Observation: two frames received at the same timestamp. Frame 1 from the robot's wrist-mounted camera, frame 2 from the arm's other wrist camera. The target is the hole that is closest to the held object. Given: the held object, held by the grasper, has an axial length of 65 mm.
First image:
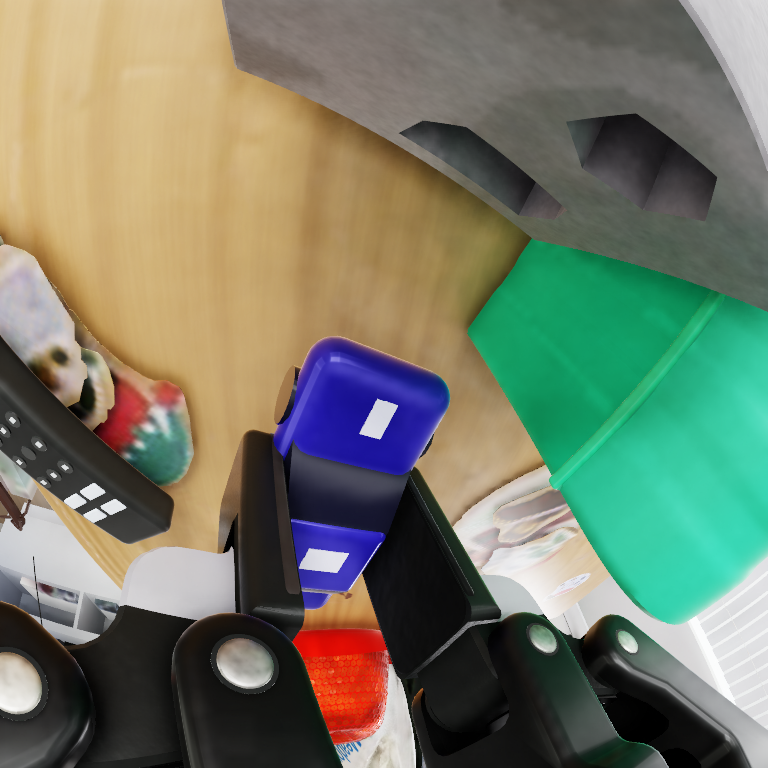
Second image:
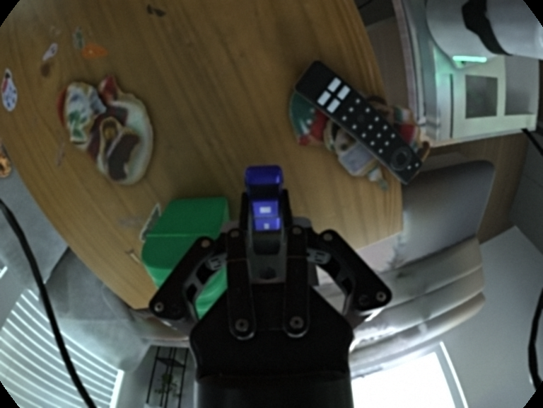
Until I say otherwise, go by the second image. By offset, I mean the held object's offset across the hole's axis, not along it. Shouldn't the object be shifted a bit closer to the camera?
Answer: No
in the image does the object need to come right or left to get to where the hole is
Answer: left
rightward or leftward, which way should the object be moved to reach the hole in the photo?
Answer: leftward
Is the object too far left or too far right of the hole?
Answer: right
